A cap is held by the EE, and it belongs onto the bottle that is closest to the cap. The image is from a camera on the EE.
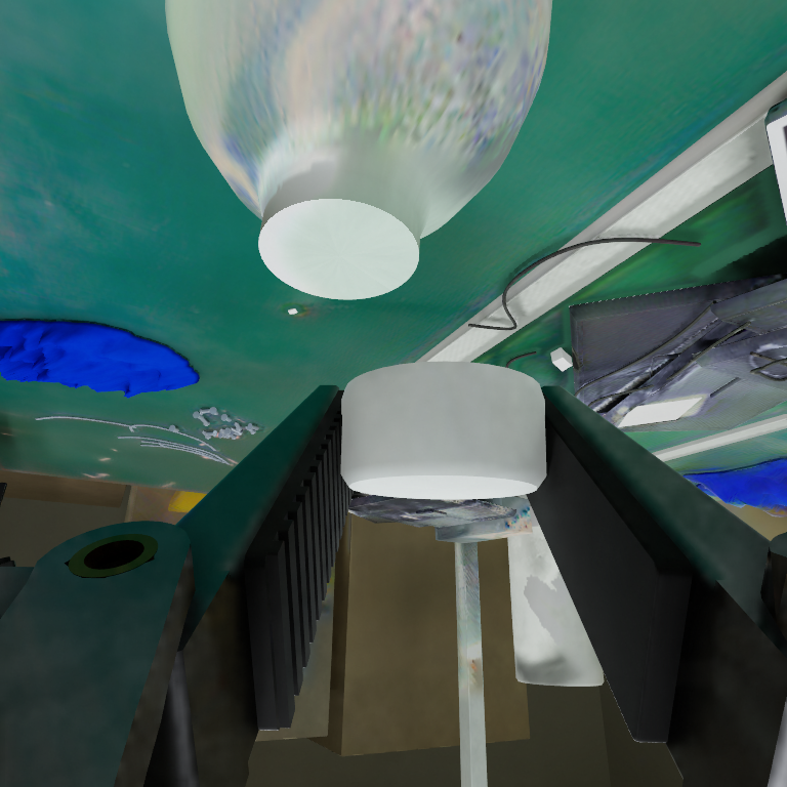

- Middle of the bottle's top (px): [339, 255]
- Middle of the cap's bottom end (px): [441, 394]
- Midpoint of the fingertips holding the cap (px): [438, 437]
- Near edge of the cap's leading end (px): [453, 360]
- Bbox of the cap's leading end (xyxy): [343, 360, 543, 419]
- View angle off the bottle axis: 53 deg
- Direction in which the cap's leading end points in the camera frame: [0.02, -0.96, 0.29]
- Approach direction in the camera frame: [0.01, -0.92, 0.39]
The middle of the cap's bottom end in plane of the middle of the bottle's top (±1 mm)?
No
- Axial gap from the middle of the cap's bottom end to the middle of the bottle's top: 25.5 mm
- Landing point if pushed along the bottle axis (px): [438, 277]
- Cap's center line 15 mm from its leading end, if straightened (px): [443, 475]
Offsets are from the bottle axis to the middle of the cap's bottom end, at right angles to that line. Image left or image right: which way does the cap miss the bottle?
Image right
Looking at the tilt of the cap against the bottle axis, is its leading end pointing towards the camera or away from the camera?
Towards
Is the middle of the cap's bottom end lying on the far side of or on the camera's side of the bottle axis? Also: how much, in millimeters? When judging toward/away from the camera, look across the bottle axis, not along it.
Far side, 6.2 mm
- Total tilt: 6 deg
